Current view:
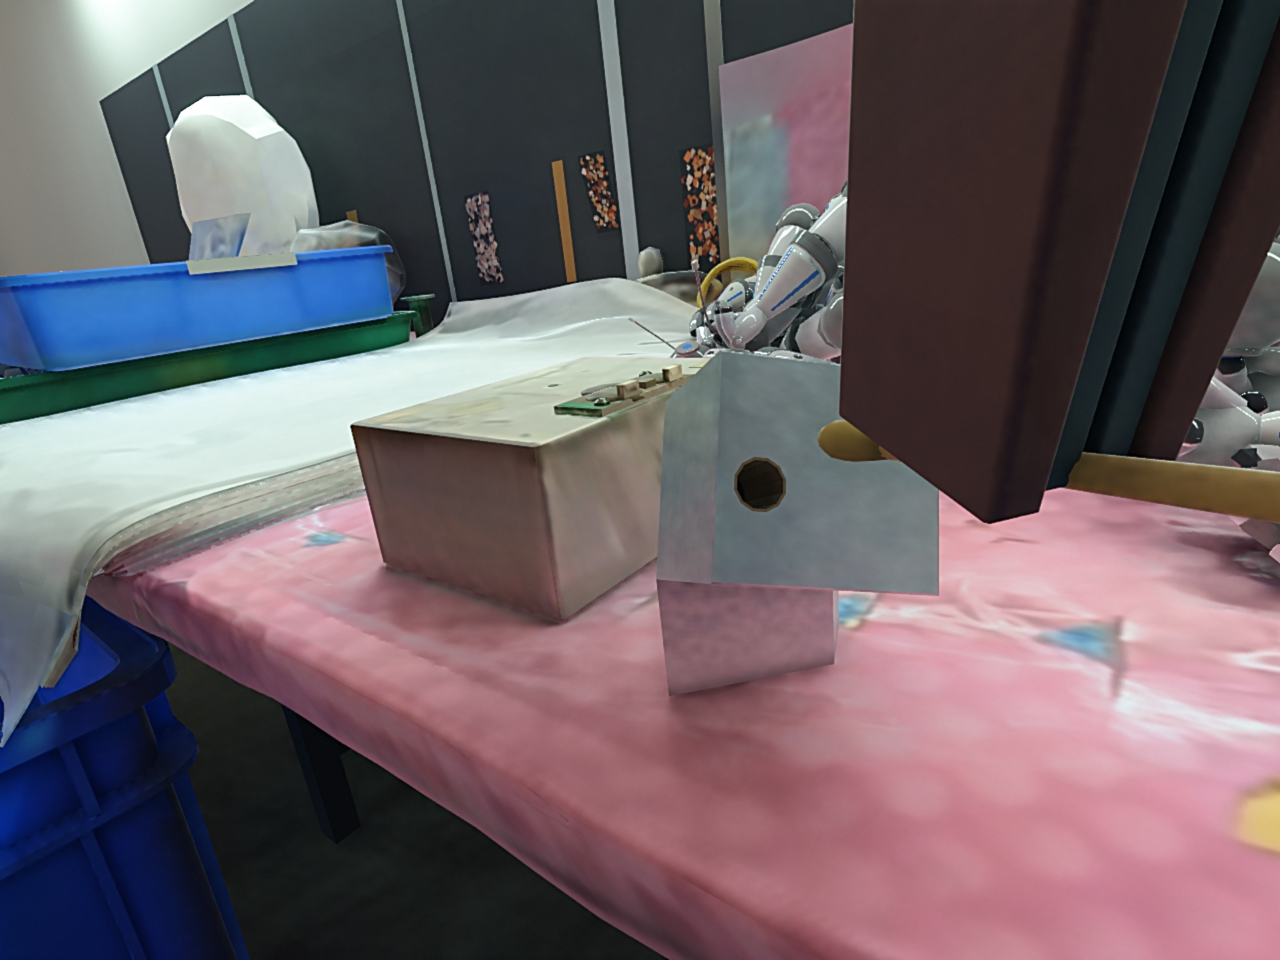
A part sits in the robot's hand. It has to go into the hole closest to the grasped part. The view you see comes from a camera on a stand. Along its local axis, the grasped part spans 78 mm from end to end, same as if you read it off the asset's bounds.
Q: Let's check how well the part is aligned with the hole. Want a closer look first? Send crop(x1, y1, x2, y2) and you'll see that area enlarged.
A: crop(640, 290, 950, 600)
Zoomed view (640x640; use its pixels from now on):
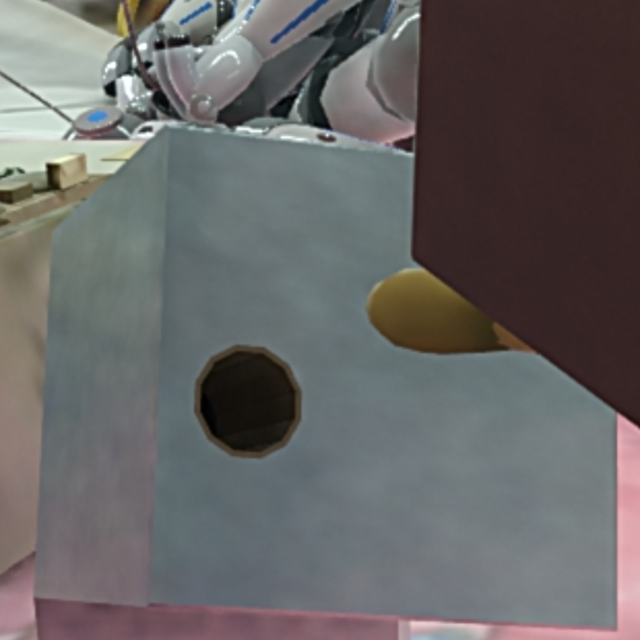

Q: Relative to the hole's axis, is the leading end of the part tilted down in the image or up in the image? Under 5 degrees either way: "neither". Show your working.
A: Leading end at [383, 305]
10 mm back along its center line: [478, 317]
If it were straight, that would be at [470, 271]
The difference has a component of 46.4 px down in the image
At about 18.98 px/mm, that's 46.4 / 18.98 = 2.4 mm
Its rear end leans asin(2.4 / 10) = 14° that way, so its leading end points up in the image
=> Up

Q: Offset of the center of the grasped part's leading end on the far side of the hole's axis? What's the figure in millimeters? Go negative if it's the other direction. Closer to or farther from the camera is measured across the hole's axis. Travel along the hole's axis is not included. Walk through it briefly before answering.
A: Leading end at [383, 305], hole at [248, 401]
Gap along the axis ≈ 33.8 mm
Pushed straight in, it lands at [193, 378]
Its miss has a component of 43.8 px towards the camera
Scale that way ≈ 11.4 px/mm
Offset = 43.8 / 11.4 = 3.8 mm
=> -3.8
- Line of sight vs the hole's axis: 22 degrees
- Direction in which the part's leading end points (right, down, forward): [-0.25, -0.12, 0.96]
